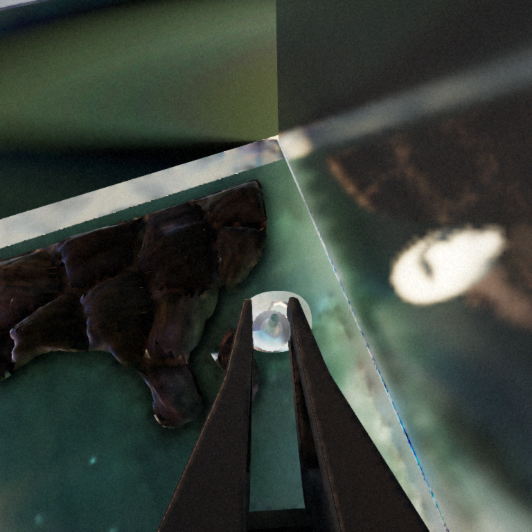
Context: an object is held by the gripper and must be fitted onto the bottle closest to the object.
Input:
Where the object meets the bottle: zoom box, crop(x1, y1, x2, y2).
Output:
crop(200, 270, 320, 390)
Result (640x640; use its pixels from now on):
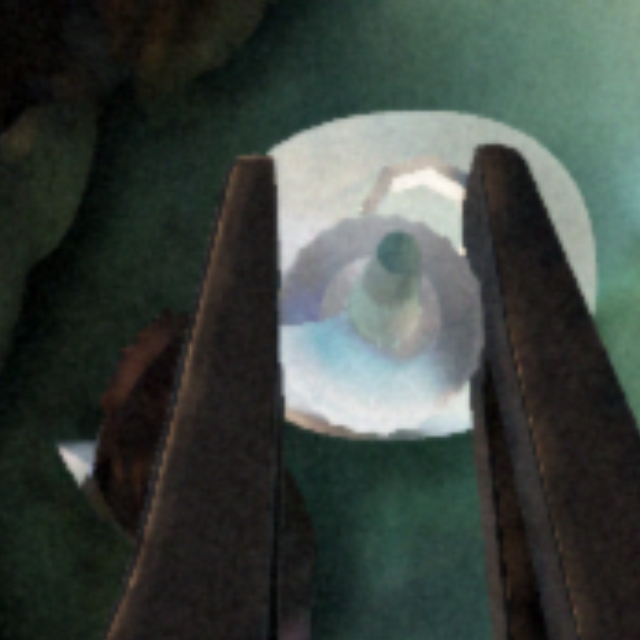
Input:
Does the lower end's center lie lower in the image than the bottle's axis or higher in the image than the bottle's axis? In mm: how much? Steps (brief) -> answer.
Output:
Lower end at [376, 330], bottle at [424, 217]
Gap along the axis ≈ 18.8 mm
Pushed straight on, it lands at [371, 348]
Its miss has a component of 130.8 px down in the image
Scale that way ≈ 10.67 px/mm
Offset = 130.8 / 10.67 = 12.3 mm
So: Lower, 12.3 mm
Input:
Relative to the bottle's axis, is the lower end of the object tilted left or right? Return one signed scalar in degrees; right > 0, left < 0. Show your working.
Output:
Lower end at [376, 330]
30 mm back along its center line: [387, 288]
If it were straight, that would be at [390, 287]
The difference has a component of 3.1 px left
At about 16.14 px/mm, that's 3.1 / 16.14 = 0.2 mm
Its back end leans asin(0.2 / 30) = 0° that way
So: 0
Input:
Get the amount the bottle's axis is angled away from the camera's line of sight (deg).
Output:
10°
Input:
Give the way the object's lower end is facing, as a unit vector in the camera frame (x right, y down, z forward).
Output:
[-0.01, 0.32, 0.95]
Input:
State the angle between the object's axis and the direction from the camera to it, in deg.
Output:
5°
